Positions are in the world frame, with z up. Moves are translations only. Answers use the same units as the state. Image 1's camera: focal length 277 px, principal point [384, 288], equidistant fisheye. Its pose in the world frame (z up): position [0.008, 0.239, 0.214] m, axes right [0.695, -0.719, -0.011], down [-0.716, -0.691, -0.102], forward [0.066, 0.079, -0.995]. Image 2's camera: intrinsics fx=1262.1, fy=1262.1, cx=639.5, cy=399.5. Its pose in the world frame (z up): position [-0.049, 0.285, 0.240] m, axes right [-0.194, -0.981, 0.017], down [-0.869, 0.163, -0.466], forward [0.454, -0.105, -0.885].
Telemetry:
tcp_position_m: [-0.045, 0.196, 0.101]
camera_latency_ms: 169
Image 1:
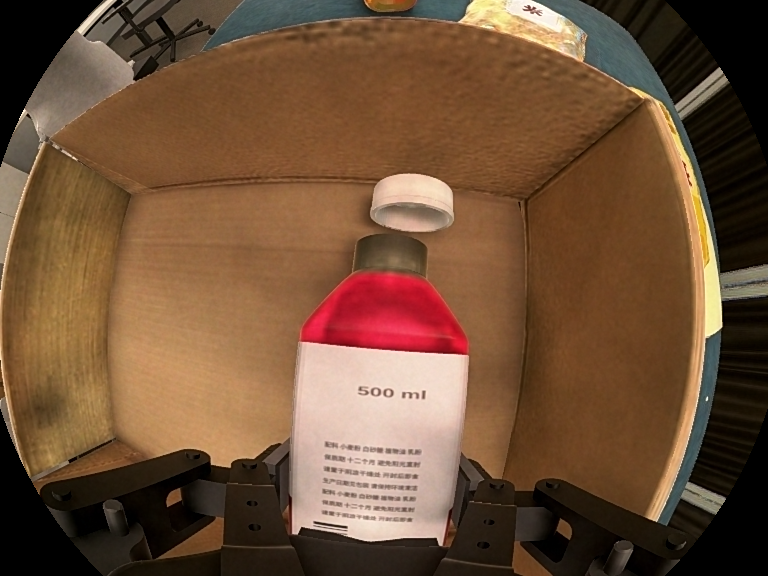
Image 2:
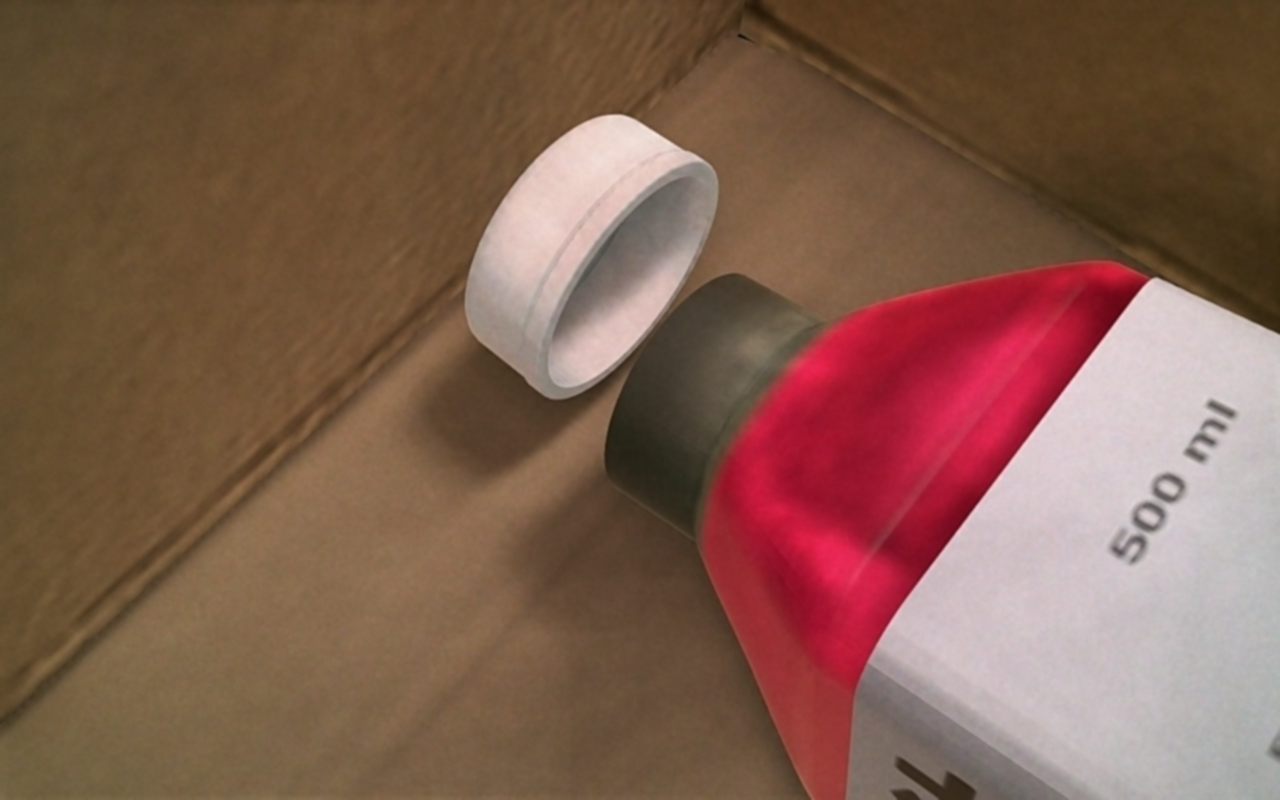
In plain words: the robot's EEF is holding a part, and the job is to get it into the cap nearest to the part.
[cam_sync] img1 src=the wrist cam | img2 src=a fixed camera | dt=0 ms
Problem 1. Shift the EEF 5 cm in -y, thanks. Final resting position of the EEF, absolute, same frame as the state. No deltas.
[-0.045, 0.146, 0.101]

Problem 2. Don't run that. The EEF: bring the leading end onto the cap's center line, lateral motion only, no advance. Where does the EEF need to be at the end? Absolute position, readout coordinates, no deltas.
[-0.039, 0.189, 0.099]
